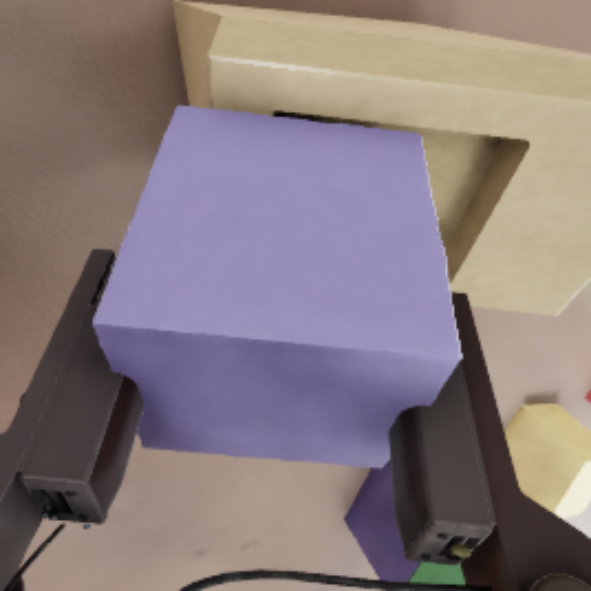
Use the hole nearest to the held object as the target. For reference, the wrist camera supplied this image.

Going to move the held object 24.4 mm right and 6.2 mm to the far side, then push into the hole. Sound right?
Yes. It's already straight, so go ahead.
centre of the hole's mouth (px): (375, 210)
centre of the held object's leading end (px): (289, 198)
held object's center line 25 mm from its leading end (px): (282, 271)
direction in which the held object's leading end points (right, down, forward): [0.07, -0.71, 0.70]
